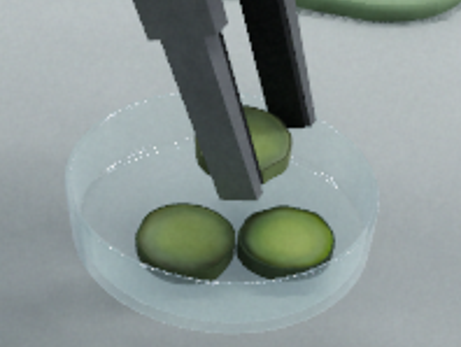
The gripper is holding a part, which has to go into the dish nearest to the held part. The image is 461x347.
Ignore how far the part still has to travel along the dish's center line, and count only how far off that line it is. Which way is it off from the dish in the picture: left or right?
Right
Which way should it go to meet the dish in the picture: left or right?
Left
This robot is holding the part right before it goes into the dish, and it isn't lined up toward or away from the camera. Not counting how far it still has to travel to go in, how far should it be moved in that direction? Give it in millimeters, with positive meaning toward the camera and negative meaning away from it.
+10.2 mm
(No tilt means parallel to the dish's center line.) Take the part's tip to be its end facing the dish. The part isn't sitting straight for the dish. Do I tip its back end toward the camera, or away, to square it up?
Away
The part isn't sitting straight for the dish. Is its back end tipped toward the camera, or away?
Toward
